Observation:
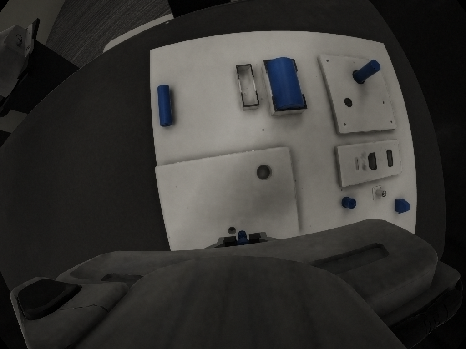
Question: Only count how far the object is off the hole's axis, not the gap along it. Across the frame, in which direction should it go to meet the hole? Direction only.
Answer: left

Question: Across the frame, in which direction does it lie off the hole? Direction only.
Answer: right

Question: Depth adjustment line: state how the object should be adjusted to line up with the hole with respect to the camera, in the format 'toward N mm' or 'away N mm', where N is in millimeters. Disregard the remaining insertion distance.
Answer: away 3.8 mm

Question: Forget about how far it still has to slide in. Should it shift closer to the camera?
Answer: No

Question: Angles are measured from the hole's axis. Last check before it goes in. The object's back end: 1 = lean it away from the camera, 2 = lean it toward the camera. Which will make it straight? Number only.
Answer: 2

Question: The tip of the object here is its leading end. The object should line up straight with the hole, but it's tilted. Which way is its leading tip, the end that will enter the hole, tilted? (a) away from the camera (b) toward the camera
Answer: b
